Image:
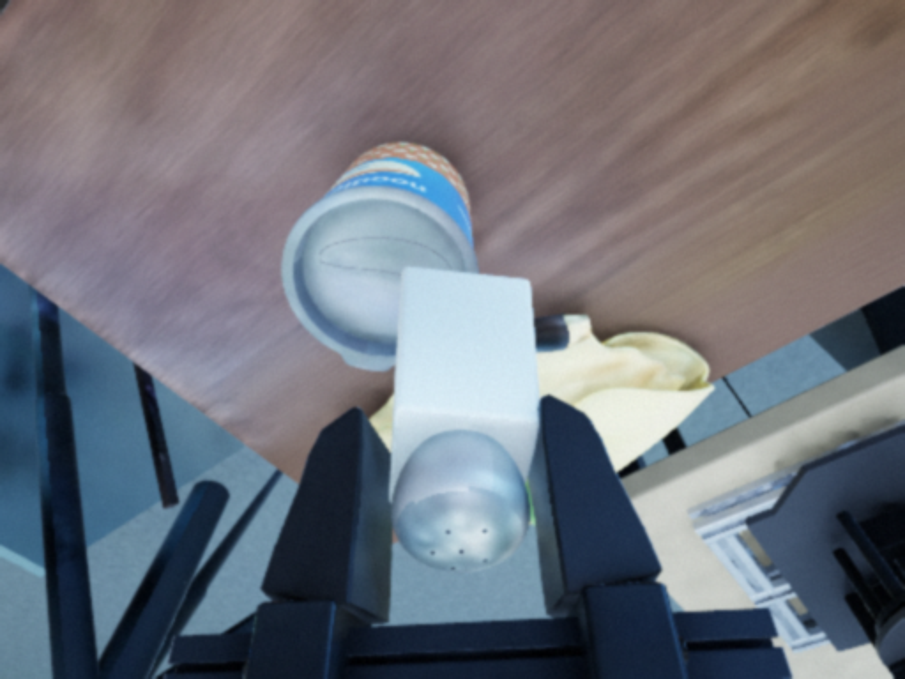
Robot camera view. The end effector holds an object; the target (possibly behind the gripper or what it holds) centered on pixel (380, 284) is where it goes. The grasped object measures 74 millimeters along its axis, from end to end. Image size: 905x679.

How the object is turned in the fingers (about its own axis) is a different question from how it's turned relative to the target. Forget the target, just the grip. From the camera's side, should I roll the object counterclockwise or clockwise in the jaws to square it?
counterclockwise
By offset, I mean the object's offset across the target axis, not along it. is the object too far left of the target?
no
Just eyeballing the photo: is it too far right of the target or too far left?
It's too far right.
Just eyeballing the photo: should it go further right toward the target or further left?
It should go further left.
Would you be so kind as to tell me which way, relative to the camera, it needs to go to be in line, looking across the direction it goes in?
Away from the camera
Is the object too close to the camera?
Yes.
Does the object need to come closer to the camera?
No.
